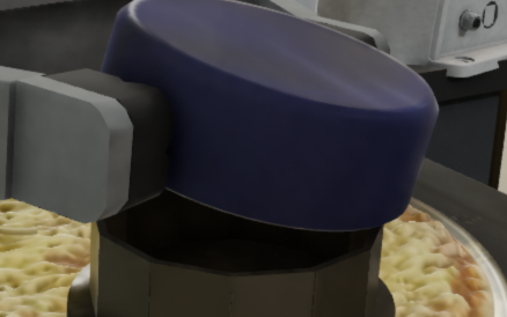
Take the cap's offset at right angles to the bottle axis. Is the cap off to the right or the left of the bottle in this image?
The right
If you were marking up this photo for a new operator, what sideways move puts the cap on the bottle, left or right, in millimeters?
Left, 1.4 mm
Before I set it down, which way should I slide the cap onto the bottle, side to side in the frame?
Left
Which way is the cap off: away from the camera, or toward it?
away
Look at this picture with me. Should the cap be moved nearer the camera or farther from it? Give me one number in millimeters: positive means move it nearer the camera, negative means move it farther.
+1.8 mm
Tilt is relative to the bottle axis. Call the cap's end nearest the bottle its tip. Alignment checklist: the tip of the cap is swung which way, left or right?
left
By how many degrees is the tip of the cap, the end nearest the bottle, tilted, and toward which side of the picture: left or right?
13° to the left
